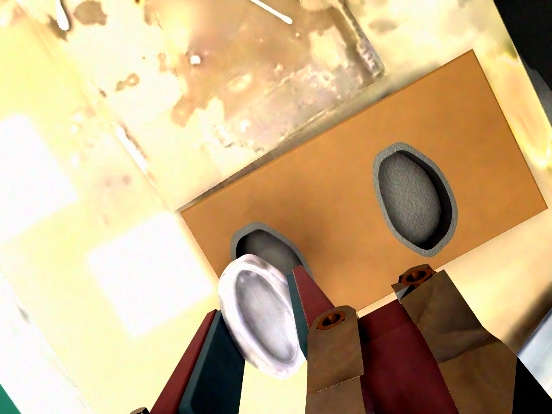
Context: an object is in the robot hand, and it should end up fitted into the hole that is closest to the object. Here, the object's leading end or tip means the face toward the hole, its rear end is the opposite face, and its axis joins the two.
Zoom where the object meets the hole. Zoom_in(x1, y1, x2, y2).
zoom_in(170, 174, 410, 414)
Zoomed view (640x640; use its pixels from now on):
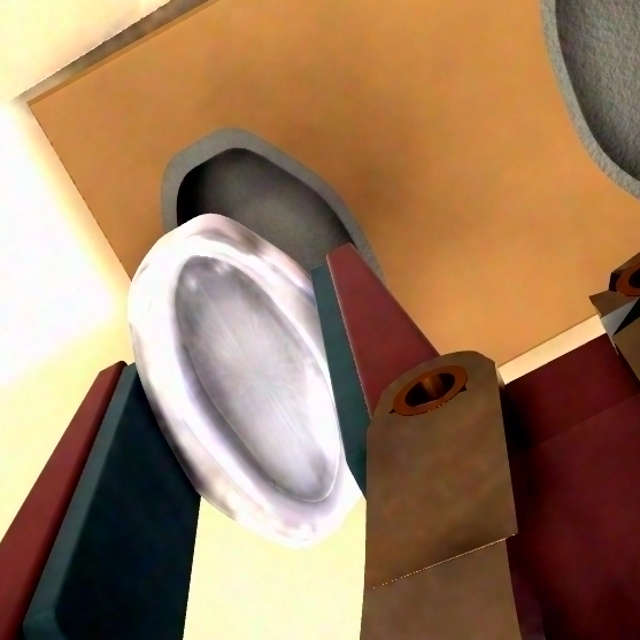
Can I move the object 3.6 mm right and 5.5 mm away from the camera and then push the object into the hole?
Not yet. That move goes the wrong way. Shift the object 3.6 mm right and 5.5 mm towards the camera. Then push it straight in.
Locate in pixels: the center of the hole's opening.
(277, 276)
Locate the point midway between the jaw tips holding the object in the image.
(256, 373)
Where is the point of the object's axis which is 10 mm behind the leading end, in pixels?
(256, 380)
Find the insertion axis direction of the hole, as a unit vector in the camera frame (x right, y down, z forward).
[-0.02, -0.10, 1.00]
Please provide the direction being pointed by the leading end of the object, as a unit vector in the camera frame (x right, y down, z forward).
[-0.02, -0.06, 1.00]
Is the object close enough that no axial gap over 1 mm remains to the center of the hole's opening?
no
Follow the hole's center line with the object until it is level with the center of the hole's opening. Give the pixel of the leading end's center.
(258, 306)
